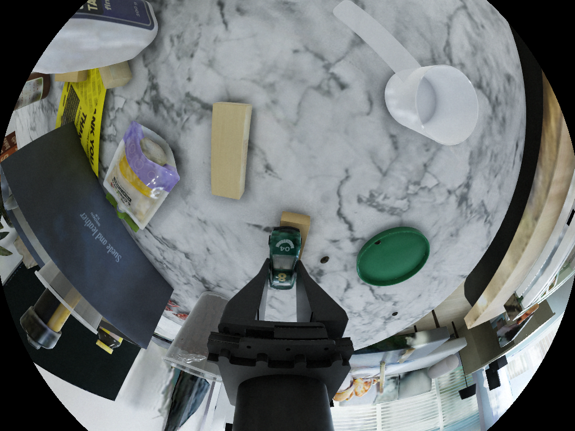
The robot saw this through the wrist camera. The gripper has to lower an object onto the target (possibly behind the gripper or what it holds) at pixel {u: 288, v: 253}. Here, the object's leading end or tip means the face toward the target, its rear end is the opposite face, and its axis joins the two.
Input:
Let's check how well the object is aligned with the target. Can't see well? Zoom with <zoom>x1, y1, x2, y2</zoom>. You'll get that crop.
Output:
<zoom>210, 170, 340, 300</zoom>
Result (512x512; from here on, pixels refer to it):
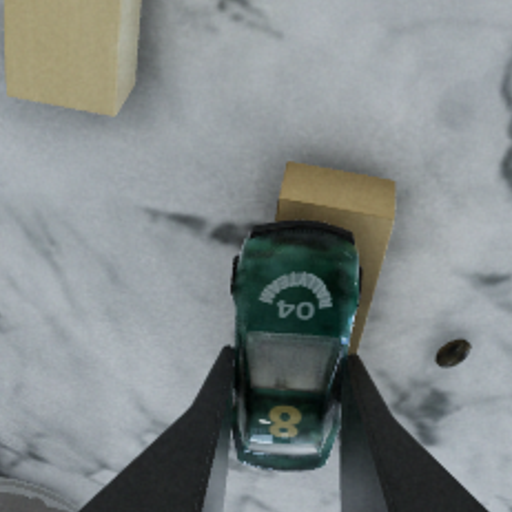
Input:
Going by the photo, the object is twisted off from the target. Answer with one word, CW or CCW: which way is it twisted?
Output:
CCW
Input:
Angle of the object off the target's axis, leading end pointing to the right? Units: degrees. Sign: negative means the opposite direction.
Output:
-6
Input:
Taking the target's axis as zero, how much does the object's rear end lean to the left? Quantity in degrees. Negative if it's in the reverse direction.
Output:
-6
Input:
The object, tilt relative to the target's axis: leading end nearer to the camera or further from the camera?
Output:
Further
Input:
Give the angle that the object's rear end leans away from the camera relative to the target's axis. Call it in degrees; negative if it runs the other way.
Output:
-3
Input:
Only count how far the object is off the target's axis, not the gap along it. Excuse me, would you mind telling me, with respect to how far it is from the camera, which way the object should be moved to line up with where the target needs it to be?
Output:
Farther from the camera
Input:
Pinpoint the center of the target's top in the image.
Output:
[310, 329]
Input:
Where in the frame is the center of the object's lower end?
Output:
[290, 327]
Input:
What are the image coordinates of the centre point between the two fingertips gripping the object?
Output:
[293, 373]
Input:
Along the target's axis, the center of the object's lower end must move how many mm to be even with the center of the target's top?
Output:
3.6 mm
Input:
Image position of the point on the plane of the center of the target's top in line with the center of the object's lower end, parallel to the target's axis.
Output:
[292, 316]
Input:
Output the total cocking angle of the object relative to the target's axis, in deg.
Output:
7°
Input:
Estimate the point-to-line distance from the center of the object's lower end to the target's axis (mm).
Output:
5.7 mm
